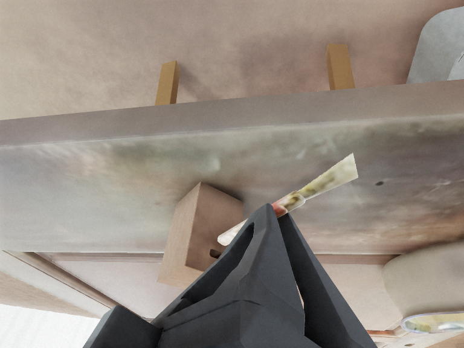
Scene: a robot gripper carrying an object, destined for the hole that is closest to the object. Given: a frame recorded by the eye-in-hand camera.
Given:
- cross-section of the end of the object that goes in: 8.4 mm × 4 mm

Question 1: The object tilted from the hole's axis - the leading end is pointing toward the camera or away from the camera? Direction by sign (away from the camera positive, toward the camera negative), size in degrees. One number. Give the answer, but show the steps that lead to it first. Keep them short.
Leading end at [220, 241]
50 mm back along its center line: [268, 214]
If it were straight, that would be at [269, 213]
The difference has a component of 1.7 px toward the camera
At about 1.06 px/mm, that's 1.7 / 1.06 = 1.6 mm
Its rear end leans asin(1.6 / 50) = 2° that way, so its leading end points away from the camera
So: +2
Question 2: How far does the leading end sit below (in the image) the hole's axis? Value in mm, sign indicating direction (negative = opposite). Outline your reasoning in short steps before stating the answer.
Leading end at [220, 241], hole at [215, 254]
Gap along the axis ≈ 8.1 mm
Pushed straight in, it lands at [214, 245]
Its miss has a component of 8.5 px up in the image
Scale that way ≈ 1.43 px/mm
Offset = 8.5 / 1.43 = 5.9 mm
So: -5.9
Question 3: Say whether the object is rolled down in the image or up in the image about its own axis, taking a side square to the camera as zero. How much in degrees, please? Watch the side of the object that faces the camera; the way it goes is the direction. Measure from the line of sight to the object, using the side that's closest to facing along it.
down, 31°
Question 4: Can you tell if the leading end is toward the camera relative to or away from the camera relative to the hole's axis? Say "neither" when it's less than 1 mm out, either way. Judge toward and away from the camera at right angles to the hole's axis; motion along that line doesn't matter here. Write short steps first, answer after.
Leading end at [220, 241], hole at [215, 254]
Gap along the axis ≈ 8.1 mm
Pushed straight in, it lands at [214, 245]
Its miss has a component of 2.8 px away from the camera
Scale that way ≈ 1.12 px/mm
Offset = 2.8 / 1.12 = 2.5 mm
So: away
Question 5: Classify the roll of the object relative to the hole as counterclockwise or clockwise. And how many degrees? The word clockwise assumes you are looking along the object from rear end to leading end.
clockwise, 17°
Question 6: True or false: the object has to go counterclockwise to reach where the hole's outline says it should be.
True.
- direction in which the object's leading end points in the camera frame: [-0.58, 0.49, 0.66]
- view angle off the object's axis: 38°
